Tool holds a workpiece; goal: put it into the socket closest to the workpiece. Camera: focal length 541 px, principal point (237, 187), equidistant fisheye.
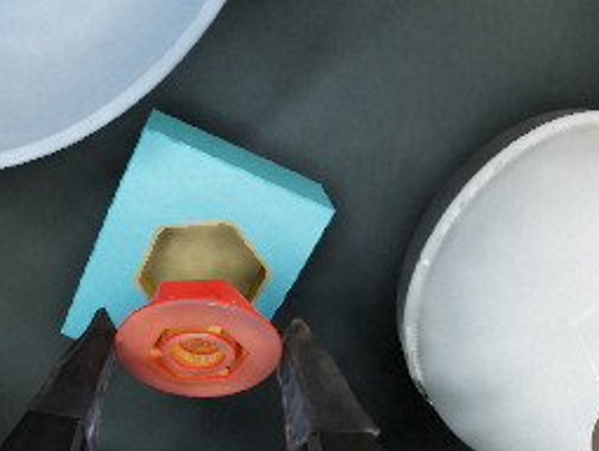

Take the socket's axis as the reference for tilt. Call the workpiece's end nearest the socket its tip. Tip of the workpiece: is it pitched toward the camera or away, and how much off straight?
Toward, 17°
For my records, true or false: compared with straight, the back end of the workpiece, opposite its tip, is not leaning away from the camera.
False
